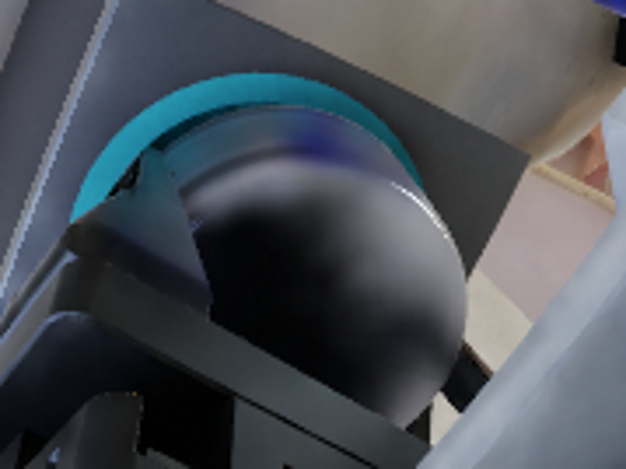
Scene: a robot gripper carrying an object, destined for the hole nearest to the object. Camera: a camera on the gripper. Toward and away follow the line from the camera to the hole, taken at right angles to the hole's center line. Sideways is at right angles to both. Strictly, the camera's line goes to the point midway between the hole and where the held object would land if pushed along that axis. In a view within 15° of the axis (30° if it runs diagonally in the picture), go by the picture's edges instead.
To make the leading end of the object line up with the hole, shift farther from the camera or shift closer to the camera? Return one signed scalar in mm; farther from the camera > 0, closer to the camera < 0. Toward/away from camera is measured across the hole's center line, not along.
1
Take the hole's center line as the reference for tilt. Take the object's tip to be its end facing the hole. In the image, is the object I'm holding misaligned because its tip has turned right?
Yes
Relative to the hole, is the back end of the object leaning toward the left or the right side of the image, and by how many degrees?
Toward the left side, 5 degrees
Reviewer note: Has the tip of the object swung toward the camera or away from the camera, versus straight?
The tip has swung 4° toward the camera.
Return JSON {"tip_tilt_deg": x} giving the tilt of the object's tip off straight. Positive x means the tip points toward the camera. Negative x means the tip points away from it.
{"tip_tilt_deg": 4}
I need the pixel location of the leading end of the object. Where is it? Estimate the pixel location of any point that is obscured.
[271, 256]
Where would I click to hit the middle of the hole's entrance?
[255, 260]
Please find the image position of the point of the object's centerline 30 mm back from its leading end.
[296, 322]
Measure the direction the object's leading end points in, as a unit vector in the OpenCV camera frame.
[-0.07, -0.48, 0.87]
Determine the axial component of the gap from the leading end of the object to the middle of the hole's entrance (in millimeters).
5 mm
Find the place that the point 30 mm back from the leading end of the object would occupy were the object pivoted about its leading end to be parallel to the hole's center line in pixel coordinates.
[303, 308]
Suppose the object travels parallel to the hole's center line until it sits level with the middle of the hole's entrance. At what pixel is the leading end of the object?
[267, 248]
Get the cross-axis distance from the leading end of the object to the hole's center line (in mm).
4 mm
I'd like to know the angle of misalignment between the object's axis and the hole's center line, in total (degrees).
6°
